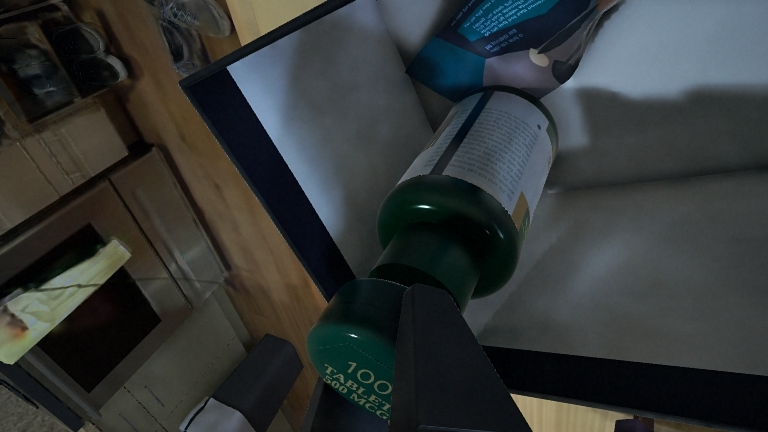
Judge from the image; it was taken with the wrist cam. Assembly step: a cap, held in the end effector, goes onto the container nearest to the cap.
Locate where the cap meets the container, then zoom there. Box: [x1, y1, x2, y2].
[300, 180, 520, 400]
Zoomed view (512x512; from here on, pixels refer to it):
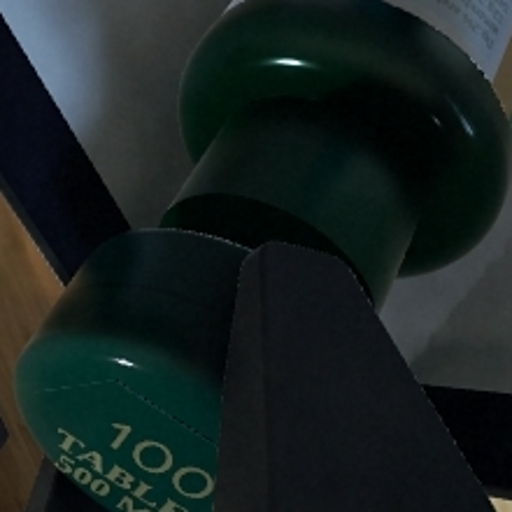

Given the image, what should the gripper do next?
Move the cap 3.7 mm farther from the camera. Then push it straight on.
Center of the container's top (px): (262, 280)
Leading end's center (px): (227, 343)
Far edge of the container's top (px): (232, 335)
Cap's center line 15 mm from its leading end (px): (173, 449)
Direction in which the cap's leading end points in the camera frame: [0.42, -0.61, 0.67]
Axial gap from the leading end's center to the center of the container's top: 12.7 mm
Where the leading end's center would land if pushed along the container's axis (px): (269, 266)
